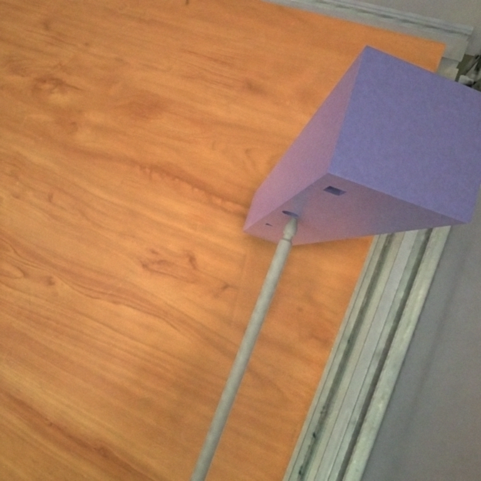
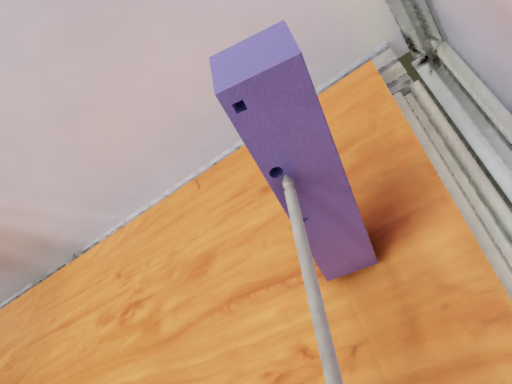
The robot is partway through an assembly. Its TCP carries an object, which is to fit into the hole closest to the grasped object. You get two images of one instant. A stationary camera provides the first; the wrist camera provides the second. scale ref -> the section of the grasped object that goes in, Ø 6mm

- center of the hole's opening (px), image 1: (290, 213)
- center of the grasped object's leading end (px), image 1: (294, 218)
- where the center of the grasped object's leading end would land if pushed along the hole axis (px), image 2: (286, 175)

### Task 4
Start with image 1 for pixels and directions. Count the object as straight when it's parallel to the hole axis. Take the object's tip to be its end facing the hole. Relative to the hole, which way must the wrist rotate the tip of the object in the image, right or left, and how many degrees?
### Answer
Left, 3 degrees

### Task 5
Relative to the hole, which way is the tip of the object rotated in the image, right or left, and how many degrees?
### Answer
Right, 3 degrees

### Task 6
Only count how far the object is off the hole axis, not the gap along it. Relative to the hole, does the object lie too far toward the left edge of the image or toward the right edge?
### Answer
It lies too far toward the right edge.

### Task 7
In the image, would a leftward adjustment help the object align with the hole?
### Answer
Yes
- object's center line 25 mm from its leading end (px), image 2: (294, 210)
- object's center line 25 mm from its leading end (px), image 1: (276, 269)

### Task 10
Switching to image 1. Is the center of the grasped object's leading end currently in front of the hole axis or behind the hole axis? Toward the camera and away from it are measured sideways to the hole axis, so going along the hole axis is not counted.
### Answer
behind

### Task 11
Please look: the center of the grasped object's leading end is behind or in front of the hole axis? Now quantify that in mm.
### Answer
behind, 5.9 mm
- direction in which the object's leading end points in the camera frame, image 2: [-0.11, -0.72, 0.68]
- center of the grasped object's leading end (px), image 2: (286, 175)
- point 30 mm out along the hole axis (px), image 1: (270, 278)
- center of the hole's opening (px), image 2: (276, 172)
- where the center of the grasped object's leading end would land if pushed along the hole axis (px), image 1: (295, 218)
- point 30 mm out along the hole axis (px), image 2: (288, 213)
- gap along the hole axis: 0.2 mm
